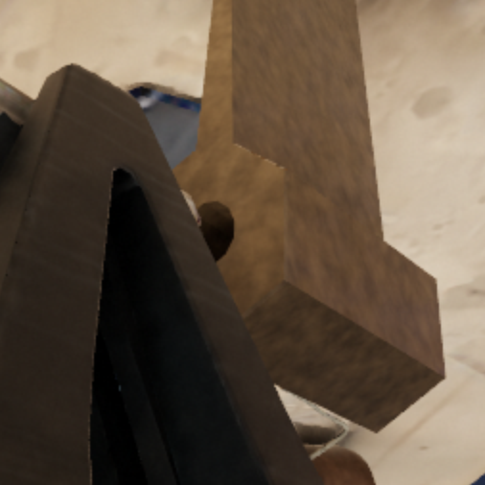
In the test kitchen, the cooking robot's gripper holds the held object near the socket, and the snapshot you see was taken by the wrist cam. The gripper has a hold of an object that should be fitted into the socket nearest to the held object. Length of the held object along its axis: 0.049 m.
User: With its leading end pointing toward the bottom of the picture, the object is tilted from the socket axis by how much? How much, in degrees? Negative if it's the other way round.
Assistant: +0.5

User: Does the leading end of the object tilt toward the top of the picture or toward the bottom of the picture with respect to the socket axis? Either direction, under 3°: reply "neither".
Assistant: neither

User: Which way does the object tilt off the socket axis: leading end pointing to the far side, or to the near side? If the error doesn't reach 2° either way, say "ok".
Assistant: Near side

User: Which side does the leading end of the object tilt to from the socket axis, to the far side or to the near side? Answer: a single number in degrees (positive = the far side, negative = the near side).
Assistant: -6.0

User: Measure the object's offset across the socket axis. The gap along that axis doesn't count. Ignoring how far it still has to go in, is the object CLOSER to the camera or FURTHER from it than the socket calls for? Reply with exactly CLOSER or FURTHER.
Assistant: CLOSER

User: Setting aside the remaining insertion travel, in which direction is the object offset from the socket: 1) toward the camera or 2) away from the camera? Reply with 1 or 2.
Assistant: 1
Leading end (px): (196, 223)
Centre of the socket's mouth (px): (208, 232)
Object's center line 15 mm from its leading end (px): (102, 164)
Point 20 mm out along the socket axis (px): (108, 172)
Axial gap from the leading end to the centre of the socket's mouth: 14.1 mm
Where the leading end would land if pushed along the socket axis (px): (265, 265)
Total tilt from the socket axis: 6.0°
